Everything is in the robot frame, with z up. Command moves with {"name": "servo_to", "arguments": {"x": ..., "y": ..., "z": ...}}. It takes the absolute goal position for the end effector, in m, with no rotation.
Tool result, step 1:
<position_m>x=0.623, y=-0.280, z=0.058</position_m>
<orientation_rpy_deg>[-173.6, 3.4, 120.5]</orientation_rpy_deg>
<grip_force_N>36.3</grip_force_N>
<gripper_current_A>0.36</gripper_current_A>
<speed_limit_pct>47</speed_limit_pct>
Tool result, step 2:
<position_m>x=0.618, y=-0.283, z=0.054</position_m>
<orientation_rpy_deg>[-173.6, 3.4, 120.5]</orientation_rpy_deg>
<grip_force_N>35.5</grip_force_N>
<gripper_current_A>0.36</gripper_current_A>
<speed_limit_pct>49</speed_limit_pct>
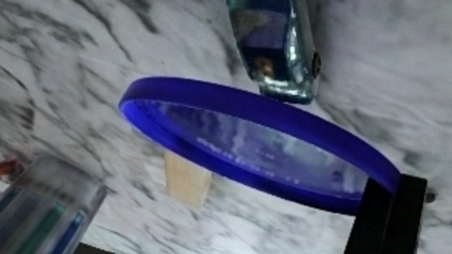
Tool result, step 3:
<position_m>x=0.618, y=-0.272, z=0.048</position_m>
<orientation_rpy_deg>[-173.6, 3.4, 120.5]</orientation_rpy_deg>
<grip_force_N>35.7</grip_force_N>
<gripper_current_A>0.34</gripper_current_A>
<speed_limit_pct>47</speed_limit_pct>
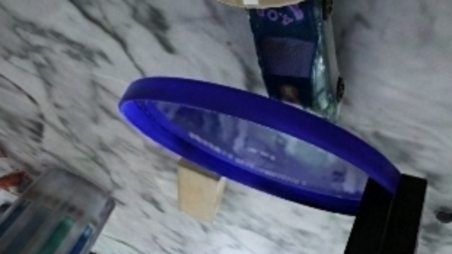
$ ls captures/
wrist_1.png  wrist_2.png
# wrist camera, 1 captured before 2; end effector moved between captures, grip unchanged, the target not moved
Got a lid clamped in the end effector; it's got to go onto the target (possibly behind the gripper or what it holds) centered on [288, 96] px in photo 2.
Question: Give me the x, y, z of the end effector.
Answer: x=0.618, y=-0.272, z=0.048
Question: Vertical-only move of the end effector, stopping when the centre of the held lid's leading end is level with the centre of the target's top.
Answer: {"name": "servo_to", "arguments": {"x": 0.618, "y": -0.272, "z": 0.029}}
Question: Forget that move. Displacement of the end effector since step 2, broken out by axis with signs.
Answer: x=0.000, y=0.011, z=-0.006
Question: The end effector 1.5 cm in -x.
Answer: {"name": "servo_to", "arguments": {"x": 0.603, "y": -0.272, "z": 0.048}}
